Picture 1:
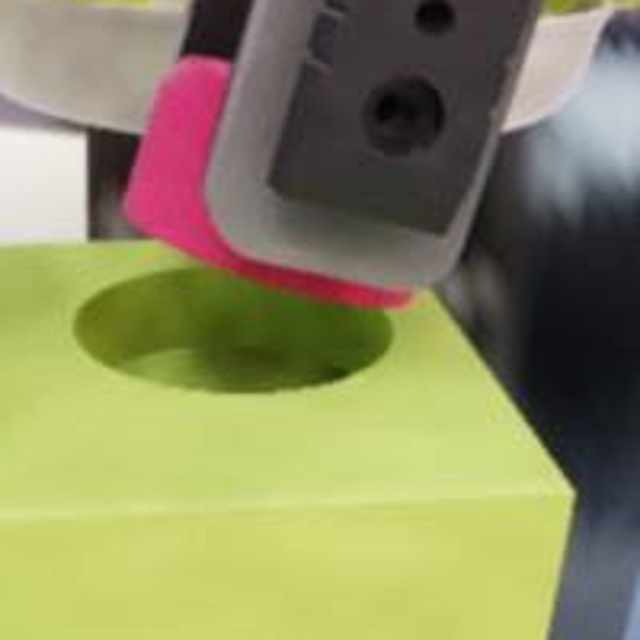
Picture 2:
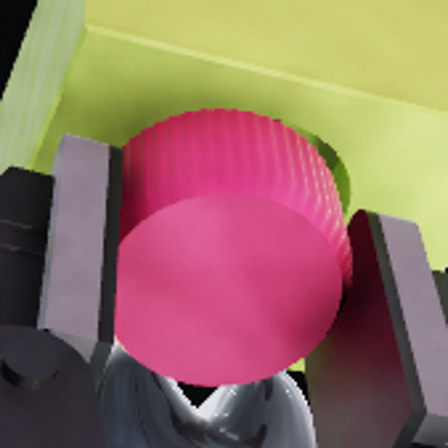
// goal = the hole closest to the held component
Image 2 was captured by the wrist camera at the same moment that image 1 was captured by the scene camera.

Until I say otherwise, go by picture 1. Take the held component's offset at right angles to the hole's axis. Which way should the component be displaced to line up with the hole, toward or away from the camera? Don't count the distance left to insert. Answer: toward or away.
toward
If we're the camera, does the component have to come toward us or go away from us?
toward us
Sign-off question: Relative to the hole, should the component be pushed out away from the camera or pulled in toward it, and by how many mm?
In toward the camera, 3.8 mm
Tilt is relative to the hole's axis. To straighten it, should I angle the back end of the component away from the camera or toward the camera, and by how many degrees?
Toward the camera, 7 degrees
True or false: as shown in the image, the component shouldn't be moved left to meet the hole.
False
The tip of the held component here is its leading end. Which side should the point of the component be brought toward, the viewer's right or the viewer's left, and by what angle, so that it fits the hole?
The viewer's right, 15°
